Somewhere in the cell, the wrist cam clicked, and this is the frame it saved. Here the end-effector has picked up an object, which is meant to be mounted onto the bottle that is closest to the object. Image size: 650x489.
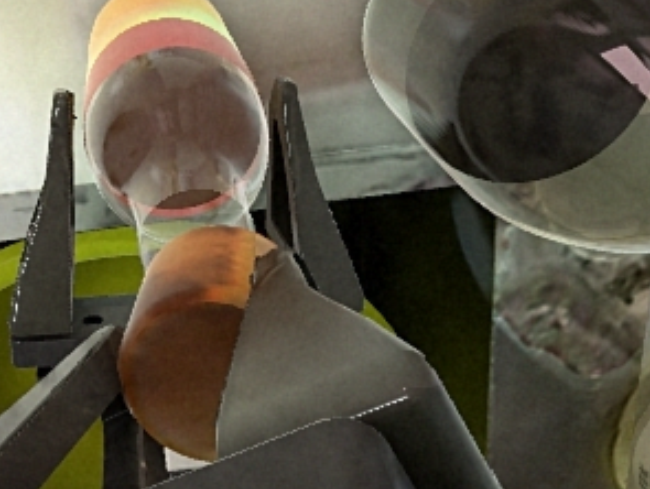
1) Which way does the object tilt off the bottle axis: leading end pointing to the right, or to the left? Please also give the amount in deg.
Right, 9 deg

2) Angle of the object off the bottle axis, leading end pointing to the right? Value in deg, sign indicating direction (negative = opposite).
9

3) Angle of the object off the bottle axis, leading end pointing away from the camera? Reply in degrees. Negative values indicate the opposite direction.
10

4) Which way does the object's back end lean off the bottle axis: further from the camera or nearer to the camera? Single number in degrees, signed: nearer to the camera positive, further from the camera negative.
10

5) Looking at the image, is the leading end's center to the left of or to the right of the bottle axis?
Right

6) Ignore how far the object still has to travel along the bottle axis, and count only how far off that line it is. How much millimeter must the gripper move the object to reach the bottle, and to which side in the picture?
2 mm to the left
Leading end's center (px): (222, 302)
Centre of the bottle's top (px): (197, 242)
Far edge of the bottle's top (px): (208, 291)
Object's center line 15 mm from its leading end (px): (217, 341)
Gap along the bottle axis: 23 mm
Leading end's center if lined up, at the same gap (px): (209, 302)
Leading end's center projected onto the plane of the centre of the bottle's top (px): (208, 242)
